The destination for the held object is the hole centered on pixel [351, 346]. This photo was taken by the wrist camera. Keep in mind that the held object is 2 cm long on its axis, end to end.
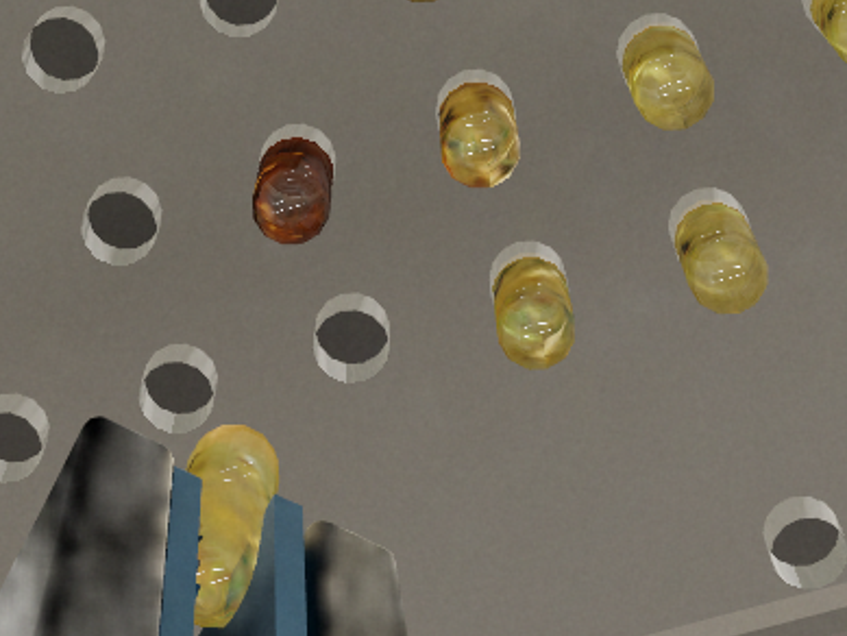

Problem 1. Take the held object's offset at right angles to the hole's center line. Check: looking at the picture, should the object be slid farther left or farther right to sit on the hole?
Farther right

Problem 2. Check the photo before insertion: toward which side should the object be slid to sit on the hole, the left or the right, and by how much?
The right, 8 mm

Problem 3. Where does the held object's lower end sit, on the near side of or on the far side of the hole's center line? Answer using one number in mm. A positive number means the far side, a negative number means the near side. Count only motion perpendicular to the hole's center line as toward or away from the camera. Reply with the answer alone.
-7

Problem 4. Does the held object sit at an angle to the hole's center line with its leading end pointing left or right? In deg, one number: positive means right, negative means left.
+1

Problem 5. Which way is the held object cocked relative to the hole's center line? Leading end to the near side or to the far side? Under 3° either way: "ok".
Near side

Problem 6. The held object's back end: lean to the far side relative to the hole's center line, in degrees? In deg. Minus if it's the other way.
+12

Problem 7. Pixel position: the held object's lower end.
(238, 446)

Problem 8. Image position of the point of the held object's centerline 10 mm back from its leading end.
(223, 524)

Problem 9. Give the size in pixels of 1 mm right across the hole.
12.0

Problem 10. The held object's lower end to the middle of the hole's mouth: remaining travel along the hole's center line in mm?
49 mm

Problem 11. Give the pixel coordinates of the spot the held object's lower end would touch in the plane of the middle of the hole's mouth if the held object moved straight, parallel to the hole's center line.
(269, 261)
